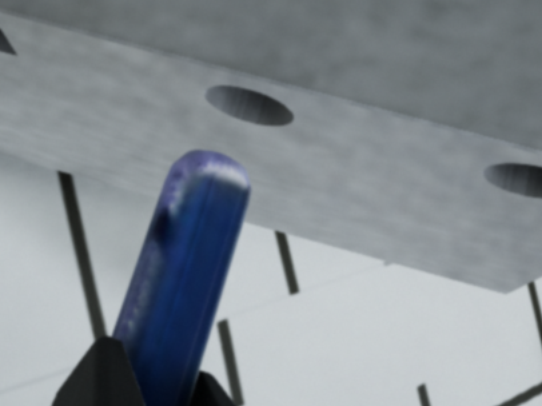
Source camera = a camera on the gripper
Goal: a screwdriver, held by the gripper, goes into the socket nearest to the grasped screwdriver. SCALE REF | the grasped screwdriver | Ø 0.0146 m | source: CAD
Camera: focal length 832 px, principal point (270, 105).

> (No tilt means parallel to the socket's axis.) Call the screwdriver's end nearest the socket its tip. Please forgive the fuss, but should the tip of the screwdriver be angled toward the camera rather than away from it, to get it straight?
Yes
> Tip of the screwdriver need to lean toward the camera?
Yes
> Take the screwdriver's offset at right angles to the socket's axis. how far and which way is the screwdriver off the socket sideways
2.5 mm left
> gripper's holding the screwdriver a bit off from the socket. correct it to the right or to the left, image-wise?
to the right
